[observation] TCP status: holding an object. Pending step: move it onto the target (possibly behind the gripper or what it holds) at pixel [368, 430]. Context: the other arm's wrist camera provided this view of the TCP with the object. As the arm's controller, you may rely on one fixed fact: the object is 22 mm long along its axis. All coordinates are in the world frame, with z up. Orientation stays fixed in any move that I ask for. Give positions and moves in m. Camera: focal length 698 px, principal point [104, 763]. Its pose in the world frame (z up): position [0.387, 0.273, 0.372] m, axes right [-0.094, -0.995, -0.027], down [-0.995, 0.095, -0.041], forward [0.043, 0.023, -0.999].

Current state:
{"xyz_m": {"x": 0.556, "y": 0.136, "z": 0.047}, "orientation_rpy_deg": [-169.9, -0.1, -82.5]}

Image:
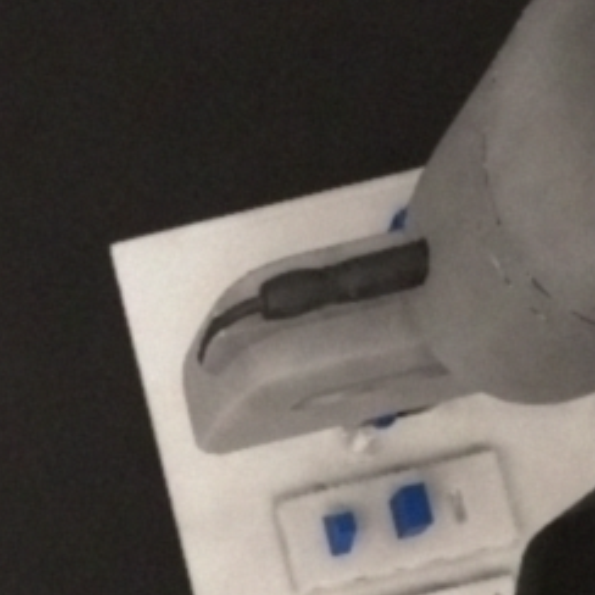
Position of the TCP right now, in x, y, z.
{"x": 0.556, "y": 0.136, "z": 0.047}
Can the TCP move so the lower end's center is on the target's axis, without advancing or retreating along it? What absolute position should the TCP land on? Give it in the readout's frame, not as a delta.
{"x": 0.560, "y": 0.134, "z": 0.047}
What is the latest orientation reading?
[-169.9, -0.1, -82.5]
